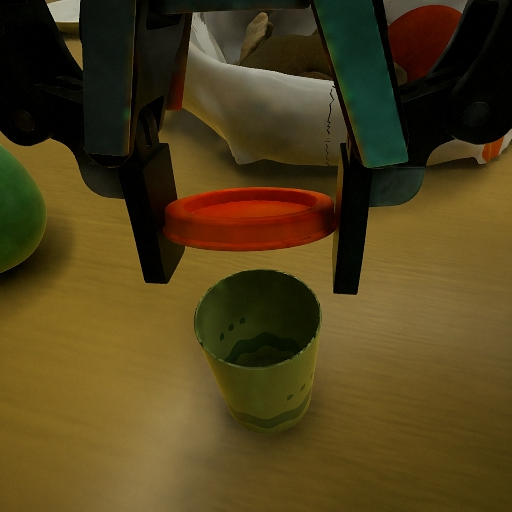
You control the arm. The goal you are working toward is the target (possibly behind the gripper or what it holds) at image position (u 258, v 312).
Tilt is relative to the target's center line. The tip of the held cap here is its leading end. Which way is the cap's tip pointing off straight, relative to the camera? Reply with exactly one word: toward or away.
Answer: toward
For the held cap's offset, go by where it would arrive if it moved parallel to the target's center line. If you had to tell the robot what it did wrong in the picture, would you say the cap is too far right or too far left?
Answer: I'd say it's too far left.
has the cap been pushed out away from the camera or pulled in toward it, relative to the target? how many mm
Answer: pushed out away from the camera, 5 mm
